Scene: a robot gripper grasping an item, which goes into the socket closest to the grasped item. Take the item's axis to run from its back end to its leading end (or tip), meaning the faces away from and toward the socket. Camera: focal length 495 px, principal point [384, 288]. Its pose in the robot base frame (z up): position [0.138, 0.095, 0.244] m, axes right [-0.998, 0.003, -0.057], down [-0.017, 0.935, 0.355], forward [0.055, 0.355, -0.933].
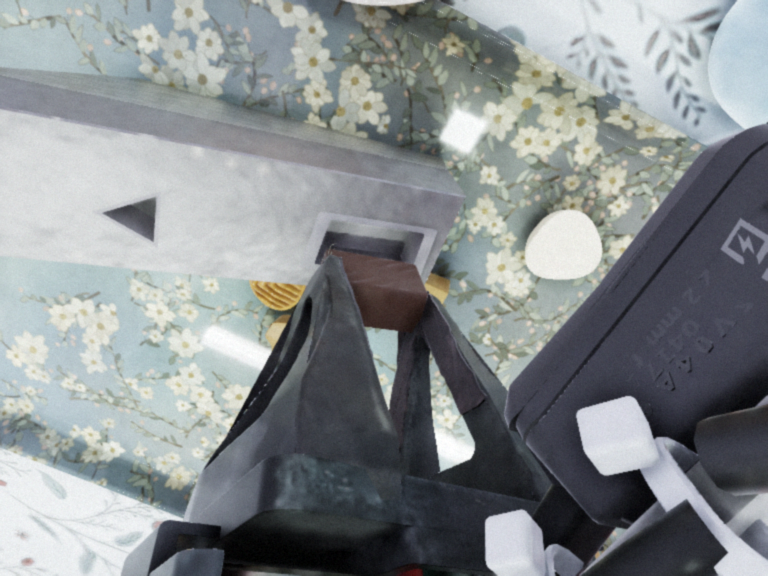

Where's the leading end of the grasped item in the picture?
[365, 272]
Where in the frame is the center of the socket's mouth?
[371, 248]
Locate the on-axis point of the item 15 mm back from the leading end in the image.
[372, 297]
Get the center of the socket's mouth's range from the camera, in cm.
18.1 cm
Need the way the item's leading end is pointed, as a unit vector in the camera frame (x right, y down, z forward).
[-0.17, -0.57, 0.80]
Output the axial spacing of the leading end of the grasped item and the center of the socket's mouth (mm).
10.9 mm
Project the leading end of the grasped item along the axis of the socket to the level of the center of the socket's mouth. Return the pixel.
[359, 253]
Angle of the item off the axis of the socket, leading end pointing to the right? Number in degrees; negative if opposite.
2.3
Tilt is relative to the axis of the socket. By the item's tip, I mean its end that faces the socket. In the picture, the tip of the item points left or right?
right
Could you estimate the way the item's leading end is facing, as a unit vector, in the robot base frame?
[0.23, -0.25, -0.94]
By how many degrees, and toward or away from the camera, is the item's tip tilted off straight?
6.6 degrees, away from the camera.
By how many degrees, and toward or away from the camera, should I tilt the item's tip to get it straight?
6.6 degrees, toward the camera.
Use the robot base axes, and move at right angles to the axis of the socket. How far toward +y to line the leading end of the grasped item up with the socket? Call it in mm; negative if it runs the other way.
-1.7
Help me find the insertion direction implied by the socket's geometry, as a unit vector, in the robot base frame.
[0.29, -0.34, -0.89]
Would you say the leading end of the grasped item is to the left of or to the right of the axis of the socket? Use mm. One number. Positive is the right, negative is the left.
-4.8
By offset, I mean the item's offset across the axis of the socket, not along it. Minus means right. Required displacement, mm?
-4.8 mm
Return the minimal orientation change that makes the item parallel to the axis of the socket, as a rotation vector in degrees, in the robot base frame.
[-6, -4, 0]
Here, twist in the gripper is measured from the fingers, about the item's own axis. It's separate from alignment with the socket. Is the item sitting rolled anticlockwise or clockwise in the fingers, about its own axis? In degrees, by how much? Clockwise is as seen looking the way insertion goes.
Anticlockwise, 14.1 degrees
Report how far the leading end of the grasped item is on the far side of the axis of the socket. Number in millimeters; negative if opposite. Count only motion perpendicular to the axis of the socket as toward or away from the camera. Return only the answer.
0.2
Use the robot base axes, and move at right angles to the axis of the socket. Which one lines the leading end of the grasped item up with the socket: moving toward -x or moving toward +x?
-x
